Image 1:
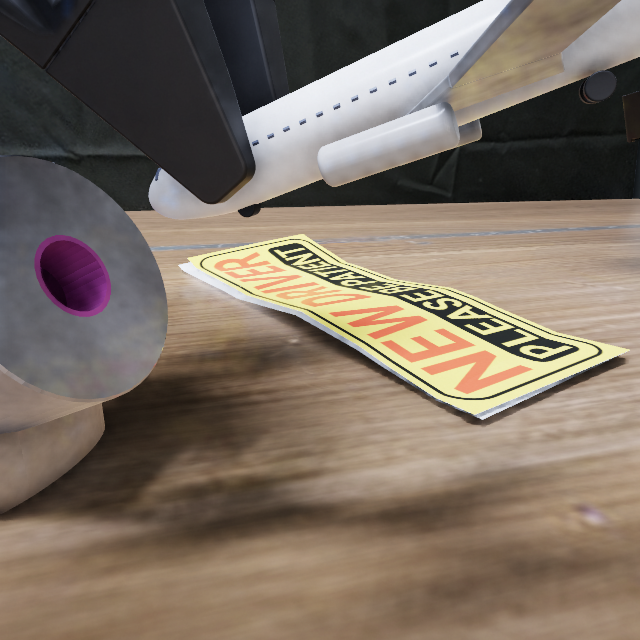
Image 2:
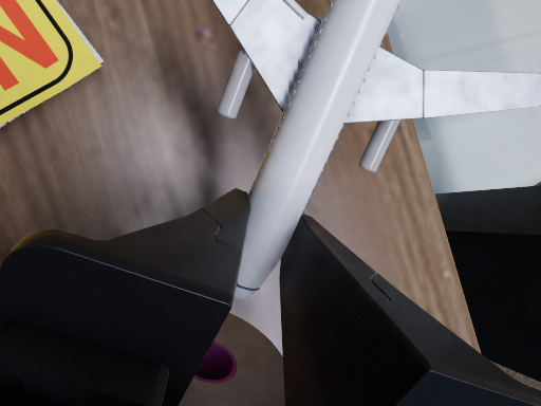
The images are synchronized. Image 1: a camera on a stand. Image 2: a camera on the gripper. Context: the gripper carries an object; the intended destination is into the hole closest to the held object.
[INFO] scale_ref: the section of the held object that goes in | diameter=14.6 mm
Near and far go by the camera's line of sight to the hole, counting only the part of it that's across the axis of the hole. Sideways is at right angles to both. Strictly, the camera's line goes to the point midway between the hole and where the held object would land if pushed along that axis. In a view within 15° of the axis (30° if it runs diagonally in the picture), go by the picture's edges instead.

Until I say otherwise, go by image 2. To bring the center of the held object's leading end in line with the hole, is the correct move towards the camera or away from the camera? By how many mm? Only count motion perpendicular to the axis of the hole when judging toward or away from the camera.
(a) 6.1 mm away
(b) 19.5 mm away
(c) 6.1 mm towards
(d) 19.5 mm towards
a
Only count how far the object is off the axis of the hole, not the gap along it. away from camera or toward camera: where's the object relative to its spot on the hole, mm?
toward camera, 6.1 mm
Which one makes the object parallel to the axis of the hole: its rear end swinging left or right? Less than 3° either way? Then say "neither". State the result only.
neither
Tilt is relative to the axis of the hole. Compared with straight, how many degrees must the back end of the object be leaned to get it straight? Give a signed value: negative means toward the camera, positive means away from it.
-6°
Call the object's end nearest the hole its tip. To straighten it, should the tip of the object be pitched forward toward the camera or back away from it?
The tip should be pitched back away from the camera.
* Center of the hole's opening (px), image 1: (75, 275)
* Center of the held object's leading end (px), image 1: (154, 202)
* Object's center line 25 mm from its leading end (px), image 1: (251, 162)
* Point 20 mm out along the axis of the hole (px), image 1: (135, 244)
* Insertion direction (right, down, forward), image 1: [-0.86, 0.31, 0.41]
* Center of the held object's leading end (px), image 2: (234, 297)
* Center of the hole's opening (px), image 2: (206, 359)
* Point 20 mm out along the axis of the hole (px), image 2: (227, 309)
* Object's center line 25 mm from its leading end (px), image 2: (266, 220)
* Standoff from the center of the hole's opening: 28.4 mm
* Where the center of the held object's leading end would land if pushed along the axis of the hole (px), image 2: (203, 371)
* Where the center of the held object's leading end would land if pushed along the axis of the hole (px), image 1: (66, 251)
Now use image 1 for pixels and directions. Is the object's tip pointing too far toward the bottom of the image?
No
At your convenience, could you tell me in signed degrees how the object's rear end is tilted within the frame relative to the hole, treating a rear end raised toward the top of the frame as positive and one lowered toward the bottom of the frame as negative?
-5°
